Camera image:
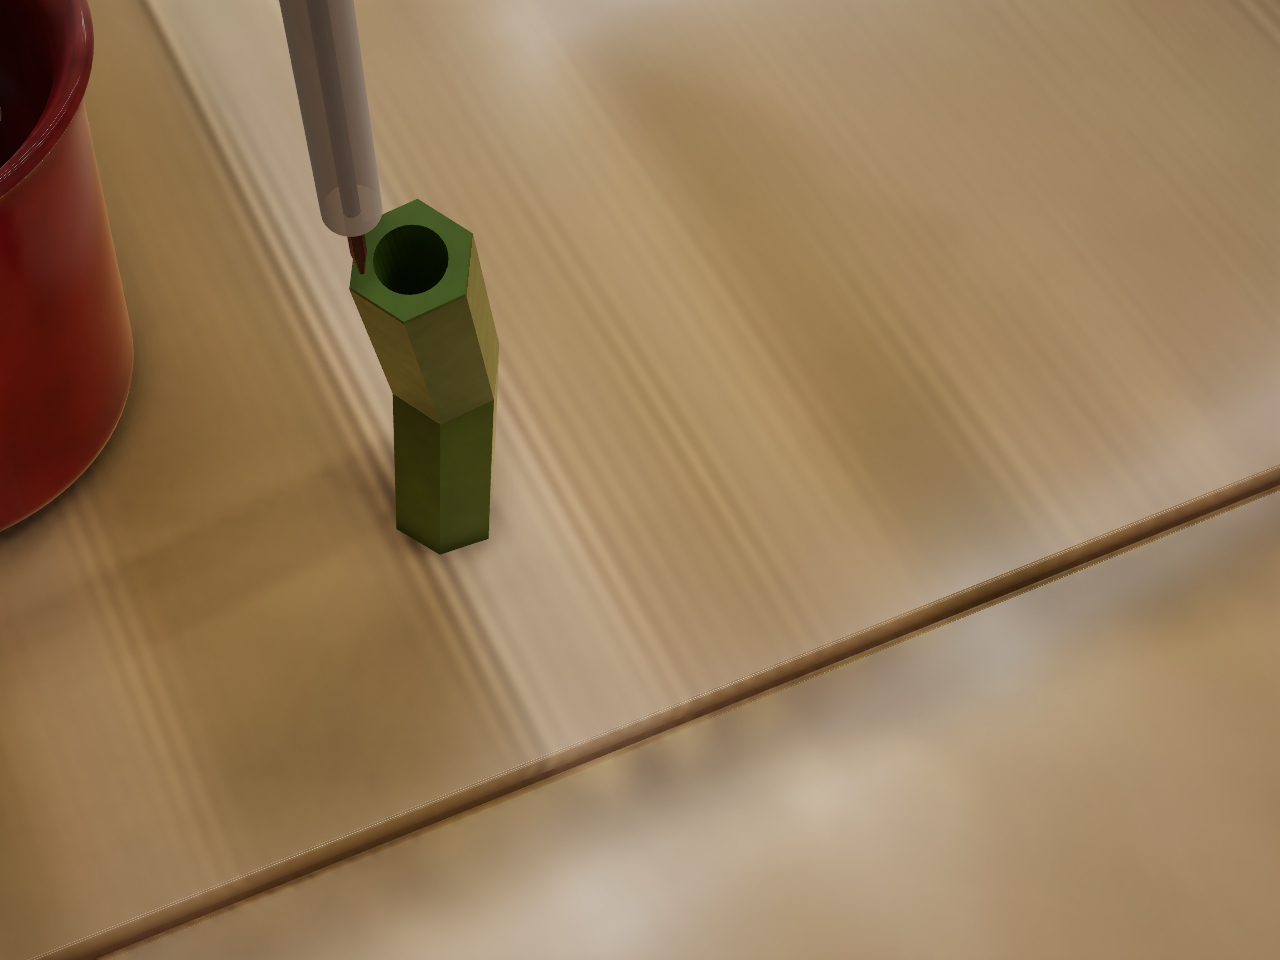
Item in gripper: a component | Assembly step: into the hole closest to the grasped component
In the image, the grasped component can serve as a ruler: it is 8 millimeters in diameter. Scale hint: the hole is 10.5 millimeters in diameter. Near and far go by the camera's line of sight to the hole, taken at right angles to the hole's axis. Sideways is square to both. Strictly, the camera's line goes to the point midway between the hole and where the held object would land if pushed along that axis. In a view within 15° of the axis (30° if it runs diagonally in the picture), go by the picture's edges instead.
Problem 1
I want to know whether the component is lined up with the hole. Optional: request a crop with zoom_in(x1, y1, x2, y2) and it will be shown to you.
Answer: zoom_in(260, 180, 520, 440)
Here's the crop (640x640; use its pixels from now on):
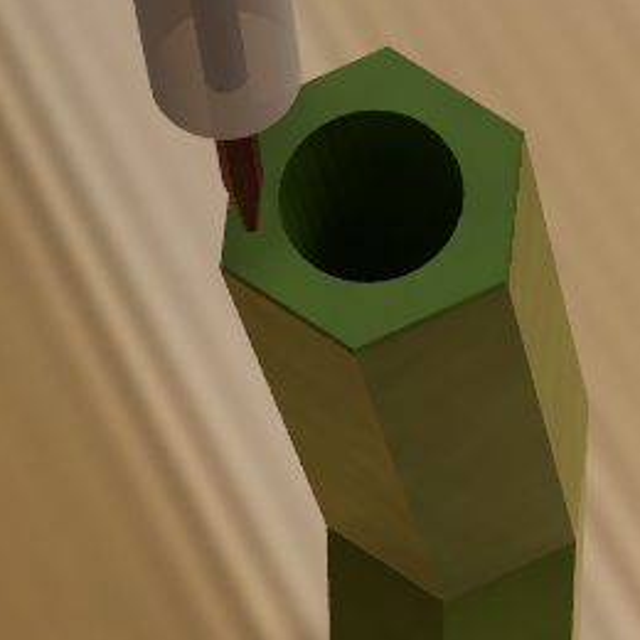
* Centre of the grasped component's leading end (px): (250, 226)
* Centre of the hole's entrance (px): (371, 196)
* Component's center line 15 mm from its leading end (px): (227, 84)
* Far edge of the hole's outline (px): (342, 115)
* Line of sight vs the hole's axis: 24°
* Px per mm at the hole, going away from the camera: 16.3
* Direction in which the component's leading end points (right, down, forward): [-0.05, 0.40, 0.91]
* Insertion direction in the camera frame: [0.01, 0.28, 0.96]
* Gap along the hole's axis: 2.6 mm
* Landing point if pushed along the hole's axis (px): (258, 244)

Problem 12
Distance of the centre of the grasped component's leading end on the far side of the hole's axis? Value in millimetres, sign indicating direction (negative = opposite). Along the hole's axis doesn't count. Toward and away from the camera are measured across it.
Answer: -0.6

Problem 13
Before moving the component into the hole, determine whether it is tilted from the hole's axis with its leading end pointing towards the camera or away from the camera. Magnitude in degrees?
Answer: 6° towards

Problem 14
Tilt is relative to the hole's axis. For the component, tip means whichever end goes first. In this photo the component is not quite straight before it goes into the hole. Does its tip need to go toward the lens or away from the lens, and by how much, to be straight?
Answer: Away from the lens, 6°

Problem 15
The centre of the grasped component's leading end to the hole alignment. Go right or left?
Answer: Right

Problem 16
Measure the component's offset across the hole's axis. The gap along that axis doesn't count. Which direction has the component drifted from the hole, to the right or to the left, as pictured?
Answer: It has drifted to the left.
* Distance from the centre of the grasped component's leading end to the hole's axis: 6.9 mm
